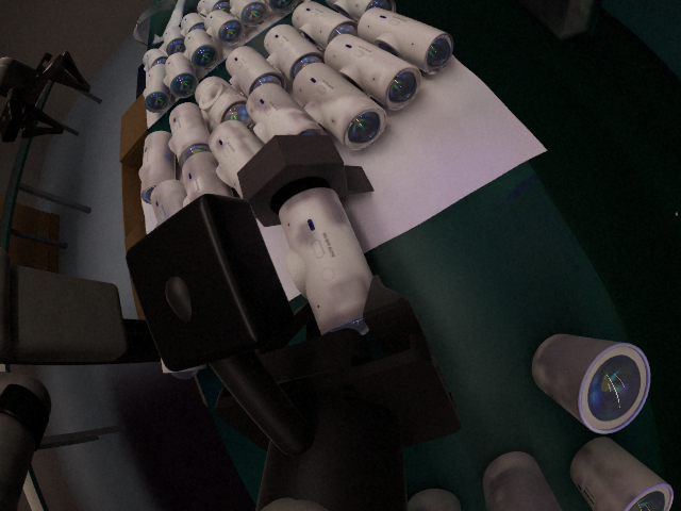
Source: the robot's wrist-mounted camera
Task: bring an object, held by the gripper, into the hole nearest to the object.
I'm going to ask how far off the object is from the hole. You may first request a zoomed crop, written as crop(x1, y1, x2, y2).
crop(210, 90, 480, 360)
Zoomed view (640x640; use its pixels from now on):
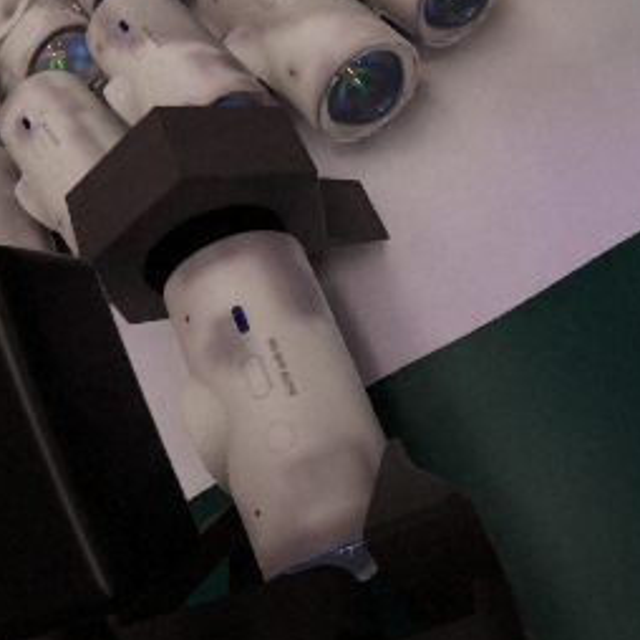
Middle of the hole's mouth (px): (215, 254)
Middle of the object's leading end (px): (233, 273)
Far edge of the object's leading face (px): (244, 303)
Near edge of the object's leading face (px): (219, 237)
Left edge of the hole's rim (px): (145, 283)
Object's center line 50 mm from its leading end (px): (287, 411)
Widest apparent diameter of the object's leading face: 146 px
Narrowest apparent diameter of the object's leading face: 70 px
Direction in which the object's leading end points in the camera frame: [-0.36, -0.88, 0.30]
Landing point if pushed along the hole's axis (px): (227, 259)
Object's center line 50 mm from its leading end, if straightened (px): (288, 409)

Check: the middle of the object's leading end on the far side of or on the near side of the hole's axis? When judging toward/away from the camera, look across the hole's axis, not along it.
Far side

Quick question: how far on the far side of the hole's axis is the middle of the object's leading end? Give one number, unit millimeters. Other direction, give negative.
5.7

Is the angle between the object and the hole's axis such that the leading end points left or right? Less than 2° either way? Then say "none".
none

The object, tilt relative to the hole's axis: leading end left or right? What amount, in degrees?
Right, 1°

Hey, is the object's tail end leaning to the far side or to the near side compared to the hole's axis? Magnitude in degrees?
Far side, 1°

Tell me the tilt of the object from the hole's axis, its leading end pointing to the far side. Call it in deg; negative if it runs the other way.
-1
